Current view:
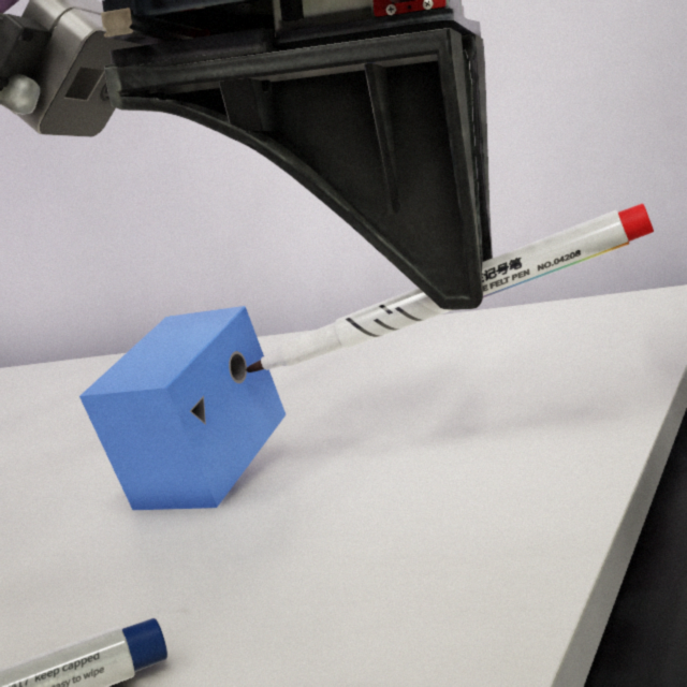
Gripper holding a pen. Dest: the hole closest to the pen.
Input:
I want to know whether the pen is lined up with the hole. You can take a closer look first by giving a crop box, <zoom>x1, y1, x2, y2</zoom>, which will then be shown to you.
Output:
<zoom>220, 310, 330, 420</zoom>
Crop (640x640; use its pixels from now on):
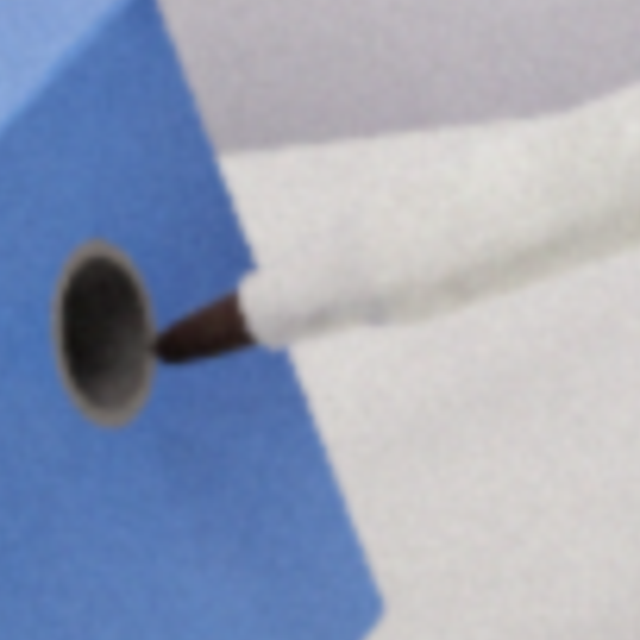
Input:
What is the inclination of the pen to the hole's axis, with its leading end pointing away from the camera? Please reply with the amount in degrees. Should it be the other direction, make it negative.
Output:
-6.9
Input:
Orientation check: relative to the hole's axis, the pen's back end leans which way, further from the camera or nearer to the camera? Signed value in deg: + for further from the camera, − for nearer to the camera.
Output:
+6.9
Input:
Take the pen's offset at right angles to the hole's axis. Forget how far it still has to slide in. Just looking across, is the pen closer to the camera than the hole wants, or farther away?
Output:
farther away
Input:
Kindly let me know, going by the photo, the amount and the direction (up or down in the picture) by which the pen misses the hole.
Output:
Down, 1 mm
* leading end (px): (155,352)
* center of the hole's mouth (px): (105,334)
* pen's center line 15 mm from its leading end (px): (383,265)
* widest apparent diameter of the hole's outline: 158 px
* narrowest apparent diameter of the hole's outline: 86 px
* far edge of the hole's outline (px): (147,329)
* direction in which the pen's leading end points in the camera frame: [-0.88, 0.33, 0.33]
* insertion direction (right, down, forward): [-0.89, 0.10, 0.45]
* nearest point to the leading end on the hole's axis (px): (143,330)
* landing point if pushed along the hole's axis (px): (117,356)
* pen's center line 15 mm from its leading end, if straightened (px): (382,329)
